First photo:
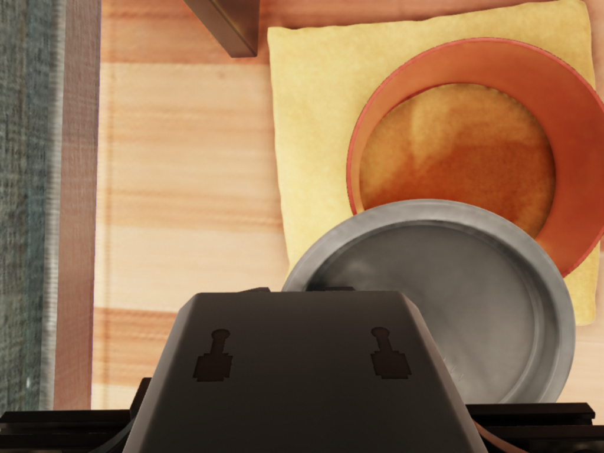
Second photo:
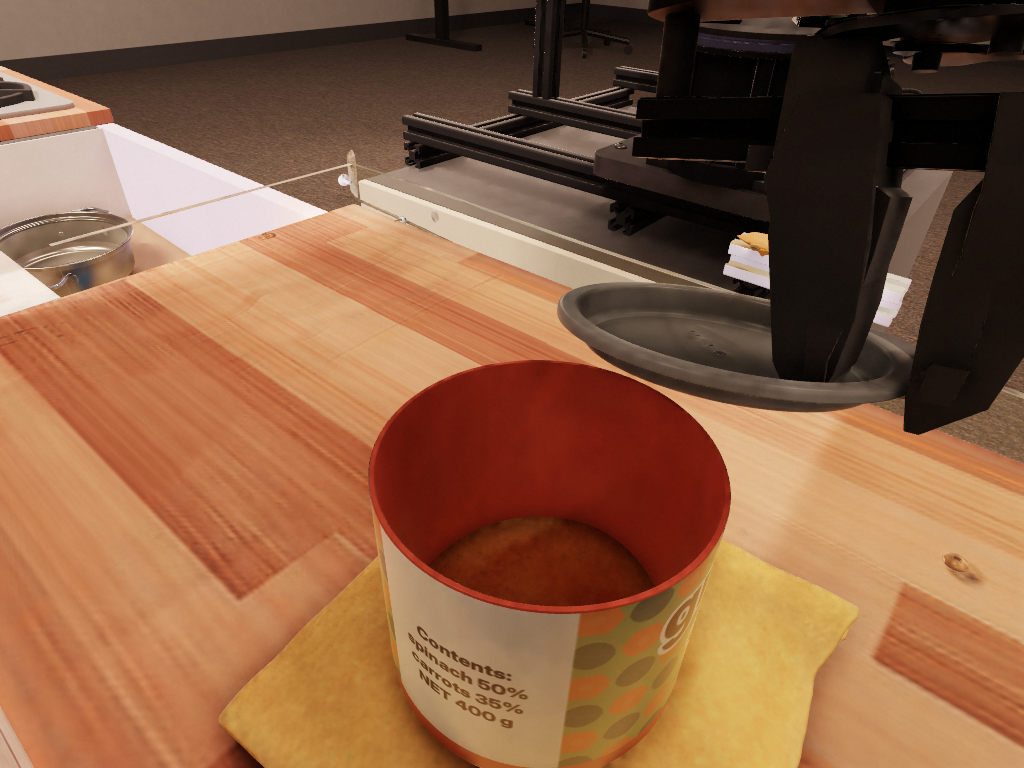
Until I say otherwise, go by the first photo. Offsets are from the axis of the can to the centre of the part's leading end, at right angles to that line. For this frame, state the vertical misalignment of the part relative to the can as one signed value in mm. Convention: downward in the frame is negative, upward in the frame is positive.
-37.2 mm
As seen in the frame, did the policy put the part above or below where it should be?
Below
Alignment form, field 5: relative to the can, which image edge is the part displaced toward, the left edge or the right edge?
Left edge
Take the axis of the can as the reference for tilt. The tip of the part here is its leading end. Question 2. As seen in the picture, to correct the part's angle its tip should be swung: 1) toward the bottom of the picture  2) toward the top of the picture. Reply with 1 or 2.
1
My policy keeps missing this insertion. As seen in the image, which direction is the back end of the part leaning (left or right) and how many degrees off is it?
Right, 4 degrees
